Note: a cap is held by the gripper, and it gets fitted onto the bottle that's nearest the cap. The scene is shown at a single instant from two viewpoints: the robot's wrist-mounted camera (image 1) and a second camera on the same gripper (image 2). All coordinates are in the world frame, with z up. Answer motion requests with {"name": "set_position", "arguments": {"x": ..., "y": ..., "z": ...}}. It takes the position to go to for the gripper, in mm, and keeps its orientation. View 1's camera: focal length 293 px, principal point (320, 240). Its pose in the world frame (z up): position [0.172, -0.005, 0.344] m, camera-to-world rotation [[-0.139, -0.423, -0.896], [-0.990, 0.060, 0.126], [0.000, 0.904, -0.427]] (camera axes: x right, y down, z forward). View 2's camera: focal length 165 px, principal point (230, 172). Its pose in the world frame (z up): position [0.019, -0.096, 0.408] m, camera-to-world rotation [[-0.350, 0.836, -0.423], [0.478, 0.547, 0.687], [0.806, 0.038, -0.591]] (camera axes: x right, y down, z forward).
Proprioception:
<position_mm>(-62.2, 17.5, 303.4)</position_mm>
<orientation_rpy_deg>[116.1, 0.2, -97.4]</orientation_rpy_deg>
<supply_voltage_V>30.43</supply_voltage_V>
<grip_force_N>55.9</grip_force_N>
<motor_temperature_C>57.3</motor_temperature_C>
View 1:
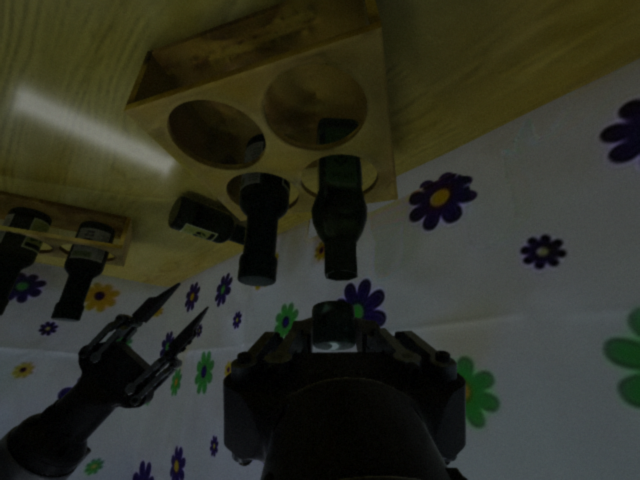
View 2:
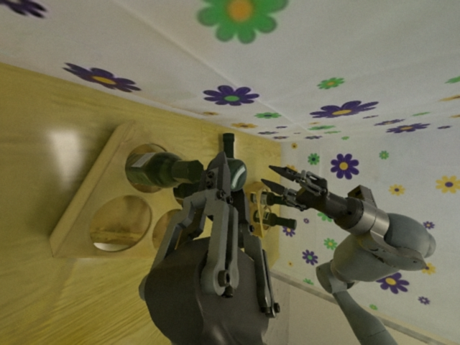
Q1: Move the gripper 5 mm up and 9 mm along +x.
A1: {"name": "set_position", "arguments": {"x": -53.2, "y": 17.5, "z": 308.4}}
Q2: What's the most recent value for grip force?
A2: 55.9 N
